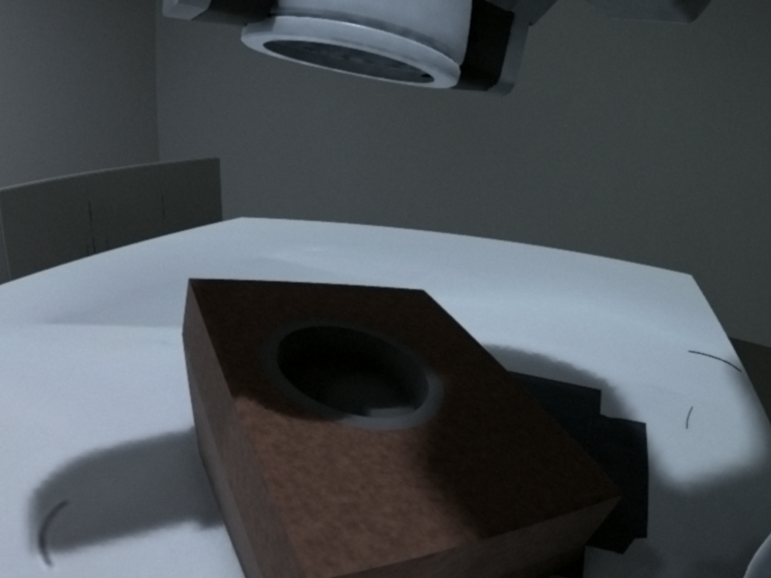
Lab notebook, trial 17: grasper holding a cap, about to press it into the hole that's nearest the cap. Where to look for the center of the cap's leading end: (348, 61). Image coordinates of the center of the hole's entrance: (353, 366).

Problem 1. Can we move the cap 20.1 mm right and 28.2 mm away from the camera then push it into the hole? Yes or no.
No. Swing the cap's tail end 3 deg right and 7 deg toward the camera, pivoting on its leading end. Then make that move, and slide it straight in.

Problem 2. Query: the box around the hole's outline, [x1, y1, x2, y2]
[276, 325, 428, 417]

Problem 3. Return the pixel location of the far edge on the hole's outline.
(359, 331)

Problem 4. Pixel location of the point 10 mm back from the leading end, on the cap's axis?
(360, 12)

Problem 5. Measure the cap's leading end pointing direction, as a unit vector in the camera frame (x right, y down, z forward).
[-0.21, 0.87, 0.45]

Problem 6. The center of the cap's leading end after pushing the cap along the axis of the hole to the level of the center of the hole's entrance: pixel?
(264, 403)

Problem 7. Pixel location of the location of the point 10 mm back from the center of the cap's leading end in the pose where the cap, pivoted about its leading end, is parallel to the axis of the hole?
(363, 12)

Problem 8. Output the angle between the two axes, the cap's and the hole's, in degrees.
8 deg
